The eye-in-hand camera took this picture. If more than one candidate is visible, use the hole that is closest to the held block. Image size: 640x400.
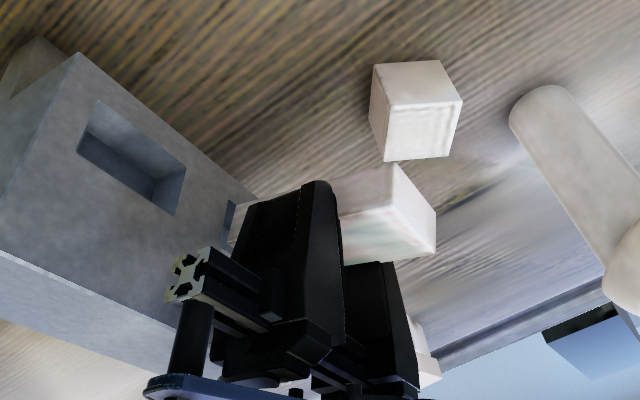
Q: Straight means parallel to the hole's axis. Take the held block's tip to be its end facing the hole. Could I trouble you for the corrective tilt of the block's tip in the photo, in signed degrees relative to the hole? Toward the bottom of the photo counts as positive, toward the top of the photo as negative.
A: +5°
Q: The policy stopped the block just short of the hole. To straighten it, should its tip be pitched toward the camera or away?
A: Its tip should be pitched toward the camera.
